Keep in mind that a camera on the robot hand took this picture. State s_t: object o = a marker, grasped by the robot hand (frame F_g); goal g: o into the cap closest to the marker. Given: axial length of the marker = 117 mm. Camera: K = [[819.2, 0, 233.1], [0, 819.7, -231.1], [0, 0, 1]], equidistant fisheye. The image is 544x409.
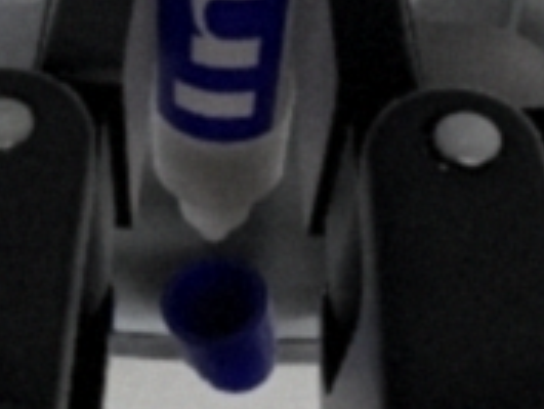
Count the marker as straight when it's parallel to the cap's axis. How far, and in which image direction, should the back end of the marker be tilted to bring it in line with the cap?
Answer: 11° to the left
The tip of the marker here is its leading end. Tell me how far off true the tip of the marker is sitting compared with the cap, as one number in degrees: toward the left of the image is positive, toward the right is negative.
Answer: 11°
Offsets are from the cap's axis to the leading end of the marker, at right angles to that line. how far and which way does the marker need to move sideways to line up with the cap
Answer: 3.6 mm left
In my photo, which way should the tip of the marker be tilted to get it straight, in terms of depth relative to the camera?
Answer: Toward the camera
